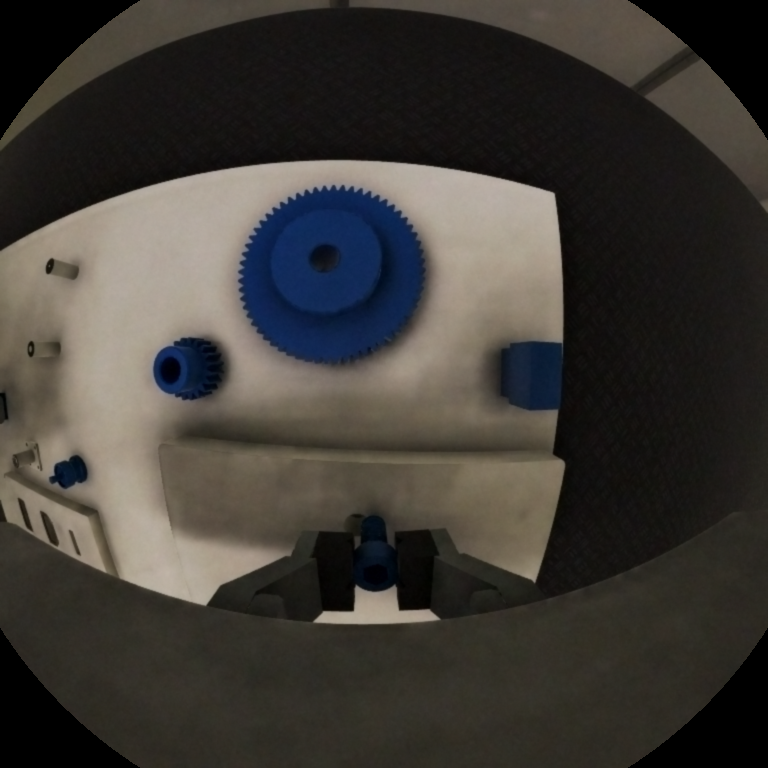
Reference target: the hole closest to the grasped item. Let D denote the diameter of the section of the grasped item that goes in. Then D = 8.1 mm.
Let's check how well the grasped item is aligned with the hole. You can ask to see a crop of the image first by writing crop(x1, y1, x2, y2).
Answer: crop(320, 490, 420, 590)
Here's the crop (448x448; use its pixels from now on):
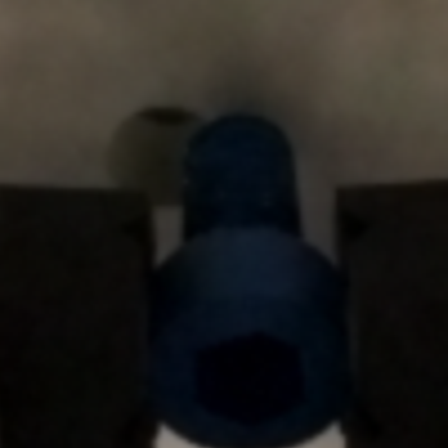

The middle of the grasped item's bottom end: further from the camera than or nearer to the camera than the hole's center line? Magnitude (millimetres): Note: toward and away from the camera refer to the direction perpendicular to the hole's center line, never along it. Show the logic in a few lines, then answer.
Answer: Leading end at (238, 157), hole at (165, 159)
Gap along the axis ≈ 0.7 mm
Pushed straight in, it lands at (238, 152)
Its miss has a component of 7.5 px nearer to the camera
Scale that way ≈ 11.07 px/mm
Offset = 7.5 / 11.07 = 0.7 mm
Answer: 0.7 mm nearer

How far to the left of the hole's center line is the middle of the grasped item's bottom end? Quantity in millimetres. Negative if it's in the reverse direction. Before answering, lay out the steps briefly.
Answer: Leading end at (238, 157), hole at (165, 159)
Gap along the axis ≈ 0.7 mm
Pushed straight in, it lands at (238, 152)
Its miss has a component of 72.2 px to the right
Scale that way ≈ 13.26 px/mm
Offset = 72.2 / 13.26 = 5.4 mm
Answer: -5.4

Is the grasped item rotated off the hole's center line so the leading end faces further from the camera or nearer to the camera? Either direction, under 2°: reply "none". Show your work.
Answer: Leading end at (238, 157)
20 mm back along its center line: (245, 307)
If it were straight, that would be at (244, 311)
The difference has a component of 4.4 px nearer to the camera
At about 12.26 px/mm, that's 4.4 / 12.26 = 0.4 mm
Its back end leans asin(0.4 / 20) = 1° that way, so its leading end points further from the camera
Answer: none

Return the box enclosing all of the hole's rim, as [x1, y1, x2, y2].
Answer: [107, 109, 224, 207]

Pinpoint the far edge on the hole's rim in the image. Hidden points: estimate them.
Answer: (166, 207)

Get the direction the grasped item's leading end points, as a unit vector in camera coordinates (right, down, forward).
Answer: [-0.05, -0.06, 1.00]

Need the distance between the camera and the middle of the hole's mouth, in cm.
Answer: 11.0 cm
